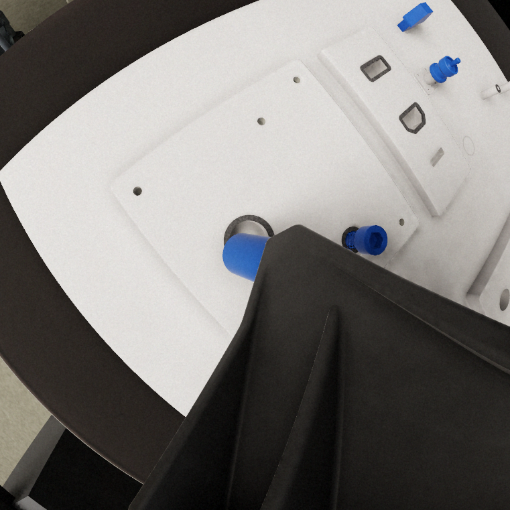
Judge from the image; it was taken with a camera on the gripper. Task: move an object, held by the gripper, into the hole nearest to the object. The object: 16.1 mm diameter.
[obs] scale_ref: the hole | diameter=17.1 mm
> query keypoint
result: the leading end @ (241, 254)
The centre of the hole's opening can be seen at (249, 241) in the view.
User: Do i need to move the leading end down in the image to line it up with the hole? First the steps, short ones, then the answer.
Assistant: Leading end at (241, 254), hole at (249, 241)
Gap along the axis ≈ 9.7 mm
Pushed straight in, it lands at (237, 252)
Its miss has a component of 11.4 px down in the image
Scale that way ≈ 2.41 px/mm
Offset = 11.4 / 2.41 = 4.7 mm
=> No
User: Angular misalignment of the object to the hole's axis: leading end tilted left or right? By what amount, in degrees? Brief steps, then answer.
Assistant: Leading end at (241, 254)
10 mm back along its center line: (255, 257)
If it were straight, that would be at (245, 255)
The difference has a component of 9.7 px right
At about 2.82 px/mm, that's 9.7 / 2.82 = 3.4 mm
Its rear end leans asin(3.4 / 10) = 20° that way, so its leading end points left
=> 20° left
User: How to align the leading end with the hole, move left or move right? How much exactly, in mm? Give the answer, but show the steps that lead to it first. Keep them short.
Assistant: Leading end at (241, 254), hole at (249, 241)
Gap along the axis ≈ 9.7 mm
Pushed straight in, it lands at (237, 252)
Its miss has a component of 12.4 px left
Scale that way ≈ 2.38 px/mm
Offset = 12.4 / 2.38 = 5.2 mm
=> 5.2 mm right
